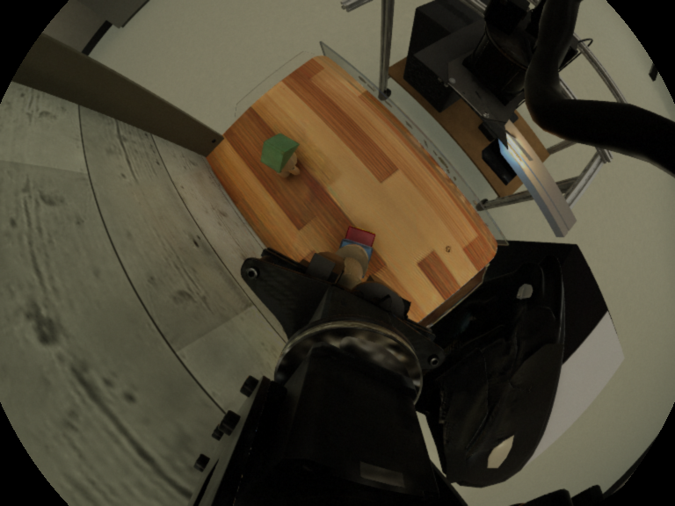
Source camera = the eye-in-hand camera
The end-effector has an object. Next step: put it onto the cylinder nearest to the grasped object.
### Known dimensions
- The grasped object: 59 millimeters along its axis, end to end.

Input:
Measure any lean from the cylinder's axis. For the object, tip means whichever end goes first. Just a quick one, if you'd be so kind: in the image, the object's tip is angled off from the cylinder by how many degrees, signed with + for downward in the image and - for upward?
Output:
-4°

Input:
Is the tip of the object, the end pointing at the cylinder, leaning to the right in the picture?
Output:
No

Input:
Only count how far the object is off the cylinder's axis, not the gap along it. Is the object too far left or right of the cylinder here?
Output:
left

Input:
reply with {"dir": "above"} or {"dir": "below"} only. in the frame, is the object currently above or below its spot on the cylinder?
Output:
{"dir": "below"}

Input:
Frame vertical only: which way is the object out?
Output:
Toward the bottom

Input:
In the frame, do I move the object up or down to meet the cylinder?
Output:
up
